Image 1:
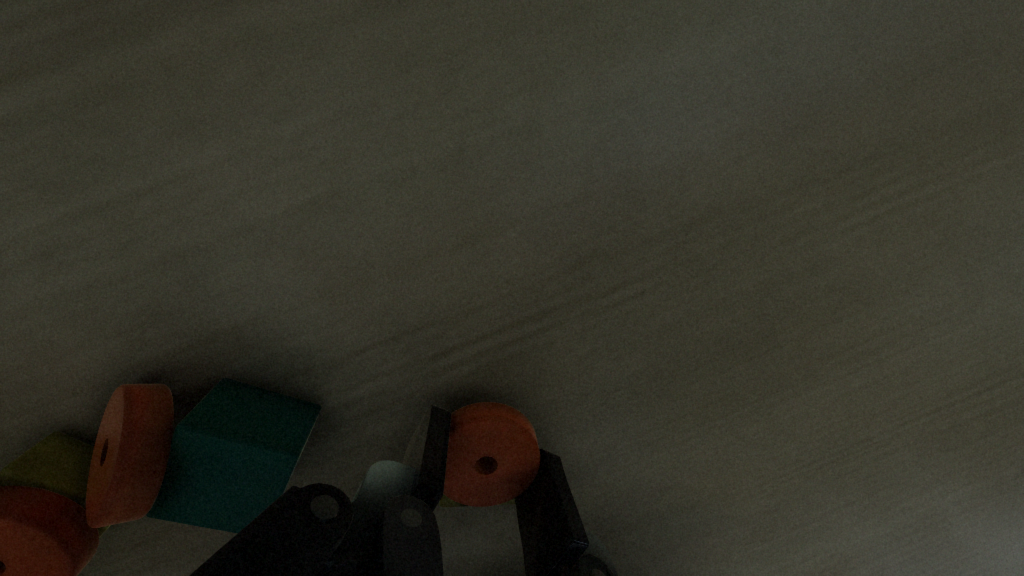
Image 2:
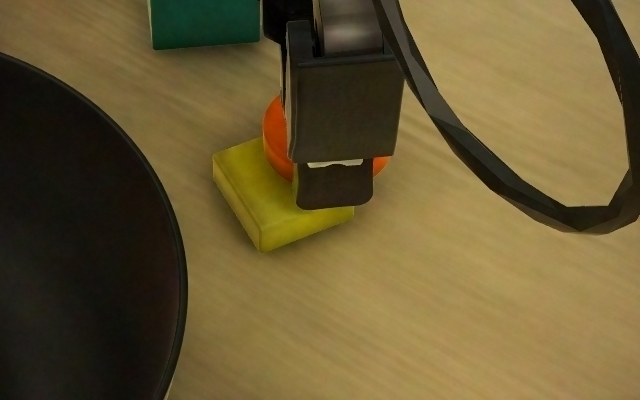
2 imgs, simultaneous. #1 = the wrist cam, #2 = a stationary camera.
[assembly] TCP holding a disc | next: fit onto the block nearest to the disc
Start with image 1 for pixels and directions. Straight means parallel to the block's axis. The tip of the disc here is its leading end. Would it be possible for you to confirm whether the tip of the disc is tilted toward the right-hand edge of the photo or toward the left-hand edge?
It is tilted toward the right-hand edge.
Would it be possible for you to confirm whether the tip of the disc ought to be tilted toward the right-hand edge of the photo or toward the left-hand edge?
It ought to be tilted toward the left-hand edge.
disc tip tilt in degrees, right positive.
4
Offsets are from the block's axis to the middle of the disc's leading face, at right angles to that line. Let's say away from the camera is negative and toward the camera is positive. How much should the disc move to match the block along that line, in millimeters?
-15.6 mm
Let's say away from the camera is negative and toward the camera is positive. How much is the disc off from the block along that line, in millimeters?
+15.6 mm
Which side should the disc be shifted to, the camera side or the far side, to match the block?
The far side, 15.6 mm.
